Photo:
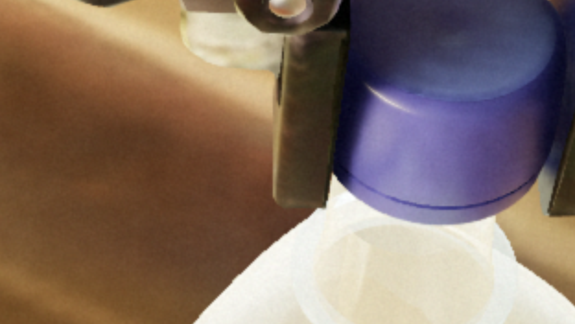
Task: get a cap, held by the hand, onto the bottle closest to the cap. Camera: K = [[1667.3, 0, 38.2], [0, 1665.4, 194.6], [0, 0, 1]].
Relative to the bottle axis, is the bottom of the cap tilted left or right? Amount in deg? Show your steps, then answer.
Bottom at [430, 144]
20 mm back along its center line: [449, 37]
If it were straight, that would be at [445, 38]
The difference has a component of 3.7 px right
At about 8.28 px/mm, that's 3.7 / 8.28 = 0.4 mm
Its rear end leans asin(0.4 / 20) = 1° that way, so its bottom points left
Final answer: left, 1 degree
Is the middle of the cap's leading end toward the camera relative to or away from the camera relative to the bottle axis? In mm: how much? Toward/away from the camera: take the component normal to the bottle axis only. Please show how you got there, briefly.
Bottom at [430, 144], bottle at [413, 189]
Gap along the axis ≈ 12.9 mm
Pushed straight on, it lands at [422, 205]
Its miss has a component of 14.3 px toward the camera
Scale that way ≈ 5.51 px/mm
Offset = 14.3 / 5.51 = 2.6 mm
Final answer: toward, 2.6 mm
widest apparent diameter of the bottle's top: 167 px
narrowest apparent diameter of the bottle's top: 124 px
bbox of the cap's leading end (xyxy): [320, 65, 543, 230]
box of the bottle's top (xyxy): [331, 129, 496, 254]
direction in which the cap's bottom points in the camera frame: [0.07, 0.64, 0.77]
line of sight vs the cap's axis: 42 degrees
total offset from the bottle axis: 3.0 mm
